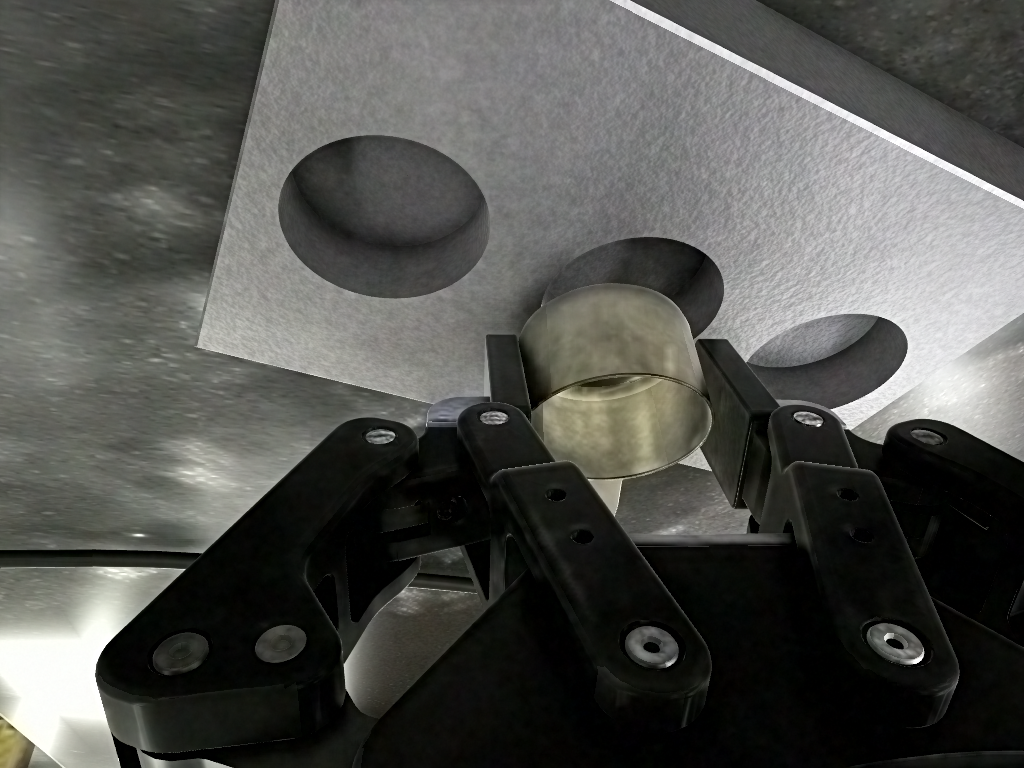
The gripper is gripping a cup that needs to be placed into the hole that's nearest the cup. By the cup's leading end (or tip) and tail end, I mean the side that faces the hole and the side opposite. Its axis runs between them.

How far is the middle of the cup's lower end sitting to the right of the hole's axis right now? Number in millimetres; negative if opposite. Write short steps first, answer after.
Leading end at x=600, y=333, hole at x=631, y=306
Gap along the axis ≈ 3.3 mm
Pushed straight in, it lands at x=599, y=323
Its miss has a component of 35.0 px left
Scale that way ≈ 4.34 px/mm
Offset = 35.0 / 4.34 = 8.1 mm
Answer: -8.1
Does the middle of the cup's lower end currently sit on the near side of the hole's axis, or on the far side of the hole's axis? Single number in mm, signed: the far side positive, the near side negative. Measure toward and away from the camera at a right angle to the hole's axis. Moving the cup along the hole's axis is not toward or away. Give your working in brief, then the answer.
Leading end at x=600, y=333, hole at x=631, y=306
Gap along the axis ≈ 3.3 mm
Pushed straight in, it lands at x=599, y=323
Its miss has a component of 10.8 px to the far side
Scale that way ≈ 2.85 px/mm
Offset = 10.8 / 2.85 = 3.8 mm
Answer: 3.8
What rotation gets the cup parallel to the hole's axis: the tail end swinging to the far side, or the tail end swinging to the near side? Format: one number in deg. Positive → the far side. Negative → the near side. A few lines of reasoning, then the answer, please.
If it were straight, the cup would be seen about 50° from end-on
It's seen about 50° from end-on
Its tail end leans 50 - 50 = 0°
Answer: 0
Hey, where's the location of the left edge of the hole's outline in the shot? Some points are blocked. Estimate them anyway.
x=542, y=322
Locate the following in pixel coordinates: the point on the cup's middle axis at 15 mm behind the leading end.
x=608, y=385
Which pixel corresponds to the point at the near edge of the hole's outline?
x=622, y=239
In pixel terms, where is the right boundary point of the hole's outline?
x=724, y=289
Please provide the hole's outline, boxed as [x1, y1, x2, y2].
[541, 237, 723, 363]
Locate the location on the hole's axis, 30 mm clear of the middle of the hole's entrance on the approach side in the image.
x=652, y=412
